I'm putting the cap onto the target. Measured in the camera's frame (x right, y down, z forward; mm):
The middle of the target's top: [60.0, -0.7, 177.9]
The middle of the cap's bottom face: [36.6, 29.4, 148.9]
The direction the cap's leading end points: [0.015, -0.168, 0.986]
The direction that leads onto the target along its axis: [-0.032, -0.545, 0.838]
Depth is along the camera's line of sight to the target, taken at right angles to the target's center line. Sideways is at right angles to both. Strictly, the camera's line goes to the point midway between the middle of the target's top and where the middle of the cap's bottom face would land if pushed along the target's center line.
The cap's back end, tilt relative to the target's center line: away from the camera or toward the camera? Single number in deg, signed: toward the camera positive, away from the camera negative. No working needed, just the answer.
22
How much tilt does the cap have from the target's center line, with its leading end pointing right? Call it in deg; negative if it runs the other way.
-8
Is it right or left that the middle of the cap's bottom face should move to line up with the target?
Right
